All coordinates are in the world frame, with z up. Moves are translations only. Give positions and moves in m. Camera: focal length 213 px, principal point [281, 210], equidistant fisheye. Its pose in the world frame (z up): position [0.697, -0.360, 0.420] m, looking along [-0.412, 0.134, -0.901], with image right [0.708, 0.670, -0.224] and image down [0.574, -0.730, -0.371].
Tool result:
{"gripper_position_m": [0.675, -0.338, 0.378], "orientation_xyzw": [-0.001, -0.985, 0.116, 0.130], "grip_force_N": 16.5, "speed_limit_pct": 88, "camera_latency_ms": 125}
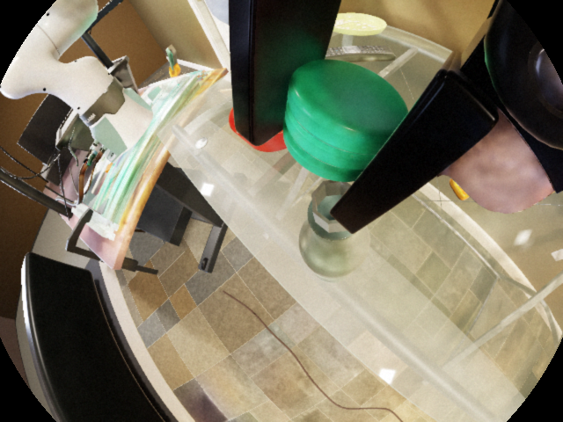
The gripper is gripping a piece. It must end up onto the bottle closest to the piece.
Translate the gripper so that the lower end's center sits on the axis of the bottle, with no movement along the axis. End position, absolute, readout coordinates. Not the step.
[0.675, -0.338, 0.378]
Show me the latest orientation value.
[-0.001, -0.985, 0.116, 0.130]
